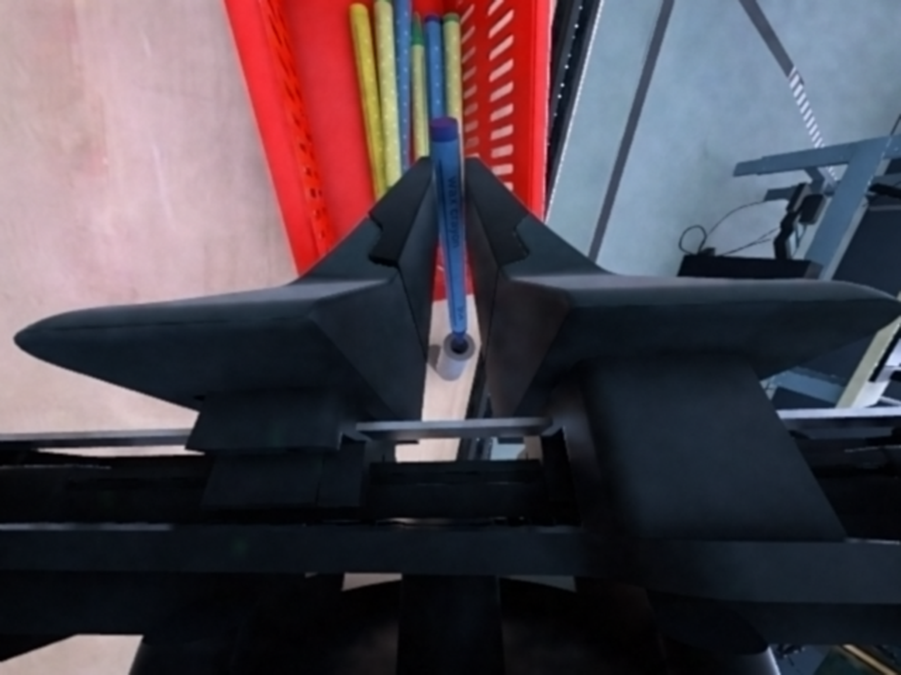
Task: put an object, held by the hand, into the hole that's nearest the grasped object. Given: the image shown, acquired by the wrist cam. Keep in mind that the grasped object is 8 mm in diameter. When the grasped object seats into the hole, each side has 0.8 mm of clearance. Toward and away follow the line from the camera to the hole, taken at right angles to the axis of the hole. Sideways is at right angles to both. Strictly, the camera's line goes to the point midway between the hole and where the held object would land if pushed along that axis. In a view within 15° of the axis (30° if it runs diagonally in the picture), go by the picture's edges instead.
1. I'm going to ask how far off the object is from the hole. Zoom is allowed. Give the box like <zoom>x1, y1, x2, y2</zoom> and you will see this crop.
<zoom>390, 240, 540, 390</zoom>
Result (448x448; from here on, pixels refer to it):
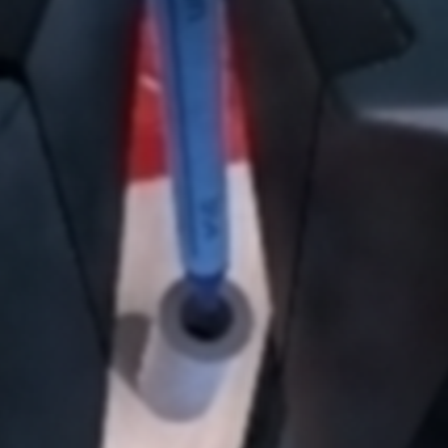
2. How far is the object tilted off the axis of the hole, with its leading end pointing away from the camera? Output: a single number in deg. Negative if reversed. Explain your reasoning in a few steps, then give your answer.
Leading end at [209, 307]
50 mm back along its center line: [190, 64]
If it were straight, that would be at [278, 141]
The difference has a component of 49.8 px farther from the camera
At about 7.07 px/mm, that's 49.8 / 7.07 = 7.0 mm
Its back end leans asin(7.0 / 50) = 8° that way, so its leading end points closer to the camera
=> -8
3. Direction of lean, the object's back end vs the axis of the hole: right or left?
Left
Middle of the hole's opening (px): [206, 315]
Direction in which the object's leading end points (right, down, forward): [0.07, 0.59, 0.80]
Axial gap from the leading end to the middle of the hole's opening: 2.8 mm
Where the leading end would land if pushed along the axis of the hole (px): [206, 313]
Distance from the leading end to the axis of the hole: 0.4 mm
